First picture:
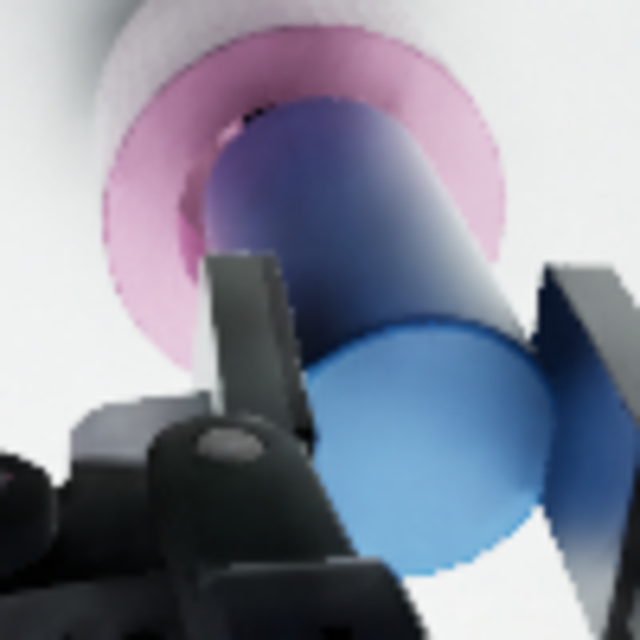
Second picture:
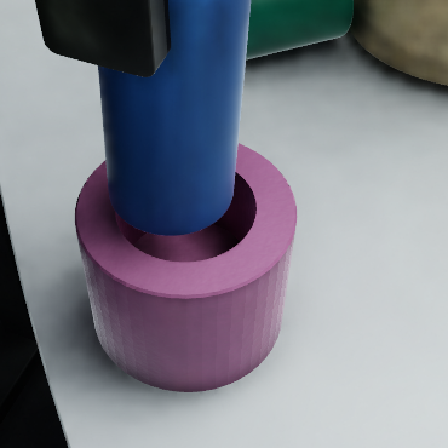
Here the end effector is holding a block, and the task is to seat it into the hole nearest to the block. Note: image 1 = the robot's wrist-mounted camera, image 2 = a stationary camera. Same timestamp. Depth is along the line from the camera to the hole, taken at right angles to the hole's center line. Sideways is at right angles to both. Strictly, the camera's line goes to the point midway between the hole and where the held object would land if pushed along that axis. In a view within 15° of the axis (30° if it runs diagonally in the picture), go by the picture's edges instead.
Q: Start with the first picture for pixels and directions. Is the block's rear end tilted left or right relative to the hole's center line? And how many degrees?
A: Right, 0.3 degrees
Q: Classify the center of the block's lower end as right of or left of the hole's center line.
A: Right
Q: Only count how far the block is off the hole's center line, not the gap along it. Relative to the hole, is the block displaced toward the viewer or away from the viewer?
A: Toward the viewer
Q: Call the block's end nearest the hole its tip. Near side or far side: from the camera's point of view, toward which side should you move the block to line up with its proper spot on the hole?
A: Far side
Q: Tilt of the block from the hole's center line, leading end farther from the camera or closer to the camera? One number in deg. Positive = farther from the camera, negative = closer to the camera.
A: -1.5
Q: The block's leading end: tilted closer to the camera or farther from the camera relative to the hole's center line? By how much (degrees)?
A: Closer, 1.5 degrees
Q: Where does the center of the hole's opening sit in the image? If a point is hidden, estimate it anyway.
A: (307, 222)
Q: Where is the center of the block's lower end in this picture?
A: (318, 203)
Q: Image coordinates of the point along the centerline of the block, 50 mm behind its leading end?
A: (391, 399)
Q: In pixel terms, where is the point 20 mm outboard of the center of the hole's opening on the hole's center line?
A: (329, 287)
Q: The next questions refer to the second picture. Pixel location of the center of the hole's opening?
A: (186, 206)
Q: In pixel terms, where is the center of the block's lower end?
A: (171, 191)
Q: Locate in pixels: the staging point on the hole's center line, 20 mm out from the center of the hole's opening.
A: (184, 143)
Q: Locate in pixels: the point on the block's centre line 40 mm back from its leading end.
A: (170, 47)
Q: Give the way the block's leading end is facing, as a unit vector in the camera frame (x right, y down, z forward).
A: [-0.03, 0.65, 0.76]
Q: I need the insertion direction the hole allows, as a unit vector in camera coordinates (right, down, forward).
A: [-0.01, 0.64, 0.77]
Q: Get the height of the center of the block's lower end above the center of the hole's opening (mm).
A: 3.1 mm
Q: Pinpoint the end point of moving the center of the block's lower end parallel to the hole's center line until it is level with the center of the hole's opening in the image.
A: (171, 200)
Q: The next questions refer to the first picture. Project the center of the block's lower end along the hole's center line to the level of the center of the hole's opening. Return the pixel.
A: (314, 193)
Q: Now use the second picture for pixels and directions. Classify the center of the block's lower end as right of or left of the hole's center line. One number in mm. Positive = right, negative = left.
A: -3.4
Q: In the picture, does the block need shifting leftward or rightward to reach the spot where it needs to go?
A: It needs shifting rightward.
